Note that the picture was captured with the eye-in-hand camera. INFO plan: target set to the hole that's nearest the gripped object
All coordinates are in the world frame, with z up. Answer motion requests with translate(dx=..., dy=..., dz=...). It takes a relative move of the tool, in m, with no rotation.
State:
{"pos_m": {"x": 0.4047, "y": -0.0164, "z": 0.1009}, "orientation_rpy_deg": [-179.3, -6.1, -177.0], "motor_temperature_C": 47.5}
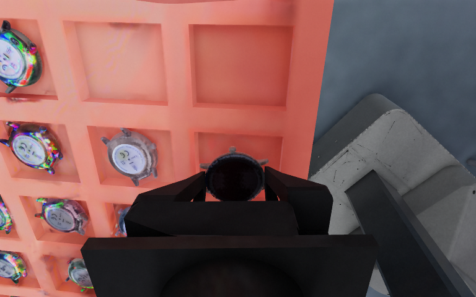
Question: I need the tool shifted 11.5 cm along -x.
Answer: translate(dx=-0.1150, dy=0.0000, dz=0.0000)
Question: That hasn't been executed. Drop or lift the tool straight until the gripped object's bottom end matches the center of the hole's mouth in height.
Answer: translate(dx=0.0000, dy=0.0000, dz=-0.0119)
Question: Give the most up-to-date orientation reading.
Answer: [-179.3, -6.1, -177.0]
